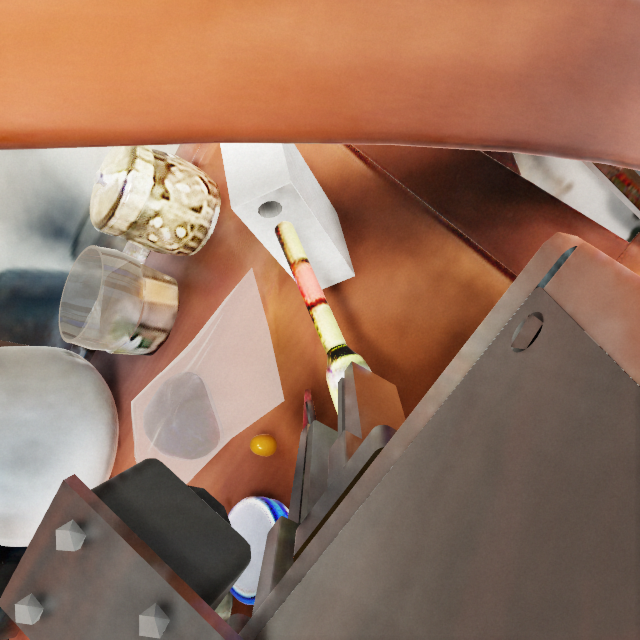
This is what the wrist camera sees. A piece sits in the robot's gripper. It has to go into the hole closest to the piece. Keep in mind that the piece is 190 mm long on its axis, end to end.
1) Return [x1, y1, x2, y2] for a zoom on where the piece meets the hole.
[200, 160, 340, 300]
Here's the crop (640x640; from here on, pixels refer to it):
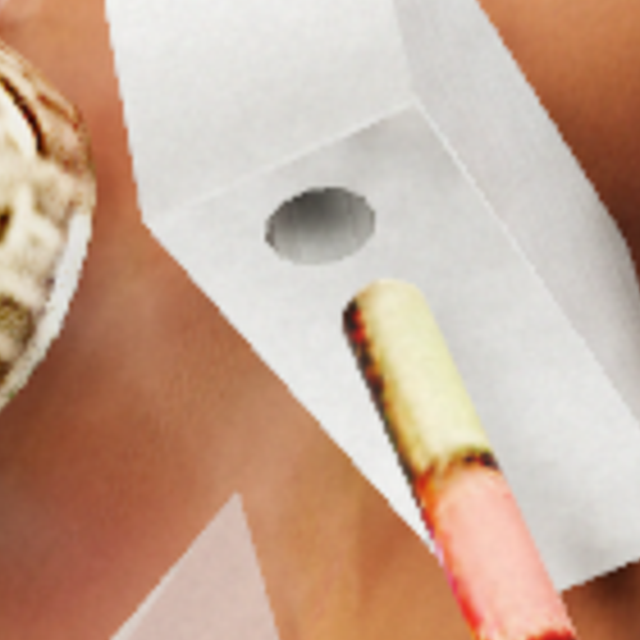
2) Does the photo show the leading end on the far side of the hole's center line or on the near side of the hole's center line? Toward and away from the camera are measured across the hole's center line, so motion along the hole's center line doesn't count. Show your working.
Leading end at (377, 299), hole at (320, 227)
Gap along the axis ≈ 13.8 mm
Pushed straight in, it lands at (348, 172)
Its miss has a component of 47.8 px to the near side
Scale that way ≈ 8.26 px/mm
Offset = 47.8 / 8.26 = 5.8 mm
Final answer: Near side
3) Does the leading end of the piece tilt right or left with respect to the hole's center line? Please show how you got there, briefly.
Leading end at (377, 299)
30 mm back along its center line: (505, 593)
If it were straight, that would be at (447, 608)
The difference has a component of 59.9 px right
At about 13.53 px/mm, that's 59.9 / 13.53 = 4.4 mm
Its tail end leans asin(4.4 / 30) = 8° that way, so its leading end points left
Final answer: Left
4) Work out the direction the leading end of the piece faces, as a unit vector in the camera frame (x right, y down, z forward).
[-0.35, -0.80, 0.48]
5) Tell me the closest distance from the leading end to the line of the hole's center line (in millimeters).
6.6 mm
